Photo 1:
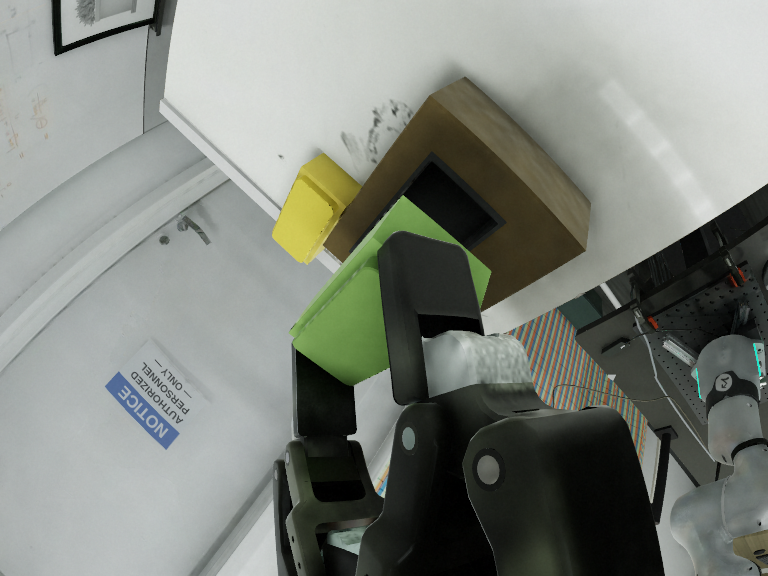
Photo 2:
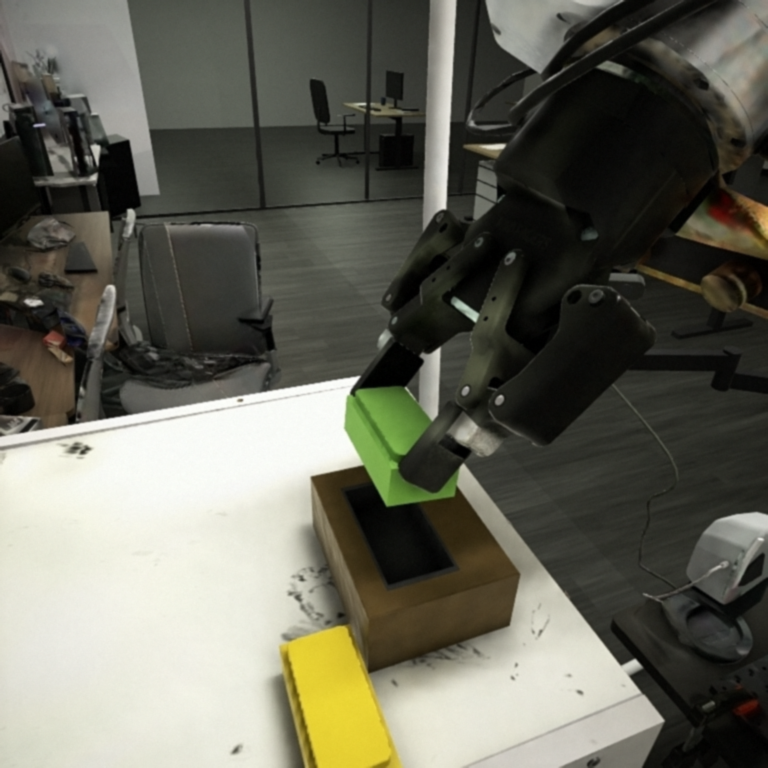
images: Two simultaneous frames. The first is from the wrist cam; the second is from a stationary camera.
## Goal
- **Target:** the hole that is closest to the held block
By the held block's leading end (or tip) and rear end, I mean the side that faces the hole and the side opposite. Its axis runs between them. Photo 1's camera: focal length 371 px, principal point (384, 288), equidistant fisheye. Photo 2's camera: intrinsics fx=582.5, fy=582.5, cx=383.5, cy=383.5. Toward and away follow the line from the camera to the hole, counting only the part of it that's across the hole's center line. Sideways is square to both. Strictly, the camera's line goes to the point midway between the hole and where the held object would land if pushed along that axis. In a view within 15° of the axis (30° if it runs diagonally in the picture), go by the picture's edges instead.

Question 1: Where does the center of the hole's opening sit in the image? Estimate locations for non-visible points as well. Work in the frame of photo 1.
(415, 238)
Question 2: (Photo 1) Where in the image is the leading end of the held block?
(388, 286)
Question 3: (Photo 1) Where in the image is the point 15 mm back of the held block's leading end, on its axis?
(368, 319)
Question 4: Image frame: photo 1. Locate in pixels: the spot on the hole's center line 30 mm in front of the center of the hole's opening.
(379, 284)
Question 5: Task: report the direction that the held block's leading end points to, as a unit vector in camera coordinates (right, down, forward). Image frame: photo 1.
[0.39, -0.67, 0.64]
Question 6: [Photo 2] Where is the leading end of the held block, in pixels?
(395, 459)
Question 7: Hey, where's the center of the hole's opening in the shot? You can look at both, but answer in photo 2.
(395, 526)
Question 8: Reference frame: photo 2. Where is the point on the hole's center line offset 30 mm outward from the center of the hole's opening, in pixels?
(397, 479)
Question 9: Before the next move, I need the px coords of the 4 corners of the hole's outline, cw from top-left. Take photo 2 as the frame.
(344, 491), (401, 478), (454, 566), (388, 585)
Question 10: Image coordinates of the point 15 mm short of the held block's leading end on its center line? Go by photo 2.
(398, 432)
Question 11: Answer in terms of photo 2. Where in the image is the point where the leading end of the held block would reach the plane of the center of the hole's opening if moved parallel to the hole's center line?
(392, 513)
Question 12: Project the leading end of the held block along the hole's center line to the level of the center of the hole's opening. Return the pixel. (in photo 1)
(430, 230)
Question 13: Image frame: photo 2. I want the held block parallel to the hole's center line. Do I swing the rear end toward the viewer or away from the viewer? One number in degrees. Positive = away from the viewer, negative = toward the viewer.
-4.5
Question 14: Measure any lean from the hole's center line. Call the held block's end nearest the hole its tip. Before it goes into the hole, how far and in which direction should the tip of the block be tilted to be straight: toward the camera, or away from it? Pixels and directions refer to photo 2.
4.5° away from the camera
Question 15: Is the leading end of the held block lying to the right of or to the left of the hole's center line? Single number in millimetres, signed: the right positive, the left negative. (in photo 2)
-1.7
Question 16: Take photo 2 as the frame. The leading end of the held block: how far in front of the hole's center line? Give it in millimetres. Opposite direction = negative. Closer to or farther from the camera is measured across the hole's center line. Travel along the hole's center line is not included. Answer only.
-8.4
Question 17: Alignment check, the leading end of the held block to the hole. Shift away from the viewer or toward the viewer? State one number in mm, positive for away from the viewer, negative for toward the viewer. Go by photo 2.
-8.4
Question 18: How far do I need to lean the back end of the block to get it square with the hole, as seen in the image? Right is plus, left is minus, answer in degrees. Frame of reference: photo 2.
-4.0°
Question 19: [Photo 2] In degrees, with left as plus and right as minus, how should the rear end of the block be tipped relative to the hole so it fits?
+4.0°
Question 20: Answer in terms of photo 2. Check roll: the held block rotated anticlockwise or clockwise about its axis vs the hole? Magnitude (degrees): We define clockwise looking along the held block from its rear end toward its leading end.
1.0° clockwise
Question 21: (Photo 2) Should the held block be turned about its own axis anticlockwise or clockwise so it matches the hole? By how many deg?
1.0° anticlockwise
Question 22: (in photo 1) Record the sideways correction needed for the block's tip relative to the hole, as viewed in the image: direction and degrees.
Right, 5.7°
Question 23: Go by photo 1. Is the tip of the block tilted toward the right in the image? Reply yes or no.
no
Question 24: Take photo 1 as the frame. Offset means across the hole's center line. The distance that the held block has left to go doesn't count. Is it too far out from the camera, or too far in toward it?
Too far in toward the camera, 8.1 mm.
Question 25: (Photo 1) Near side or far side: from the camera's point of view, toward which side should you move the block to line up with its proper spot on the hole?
Far side
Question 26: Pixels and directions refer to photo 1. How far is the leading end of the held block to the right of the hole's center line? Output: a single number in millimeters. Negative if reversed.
2.6
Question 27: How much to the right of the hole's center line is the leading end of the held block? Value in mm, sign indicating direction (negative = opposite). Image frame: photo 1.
2.6
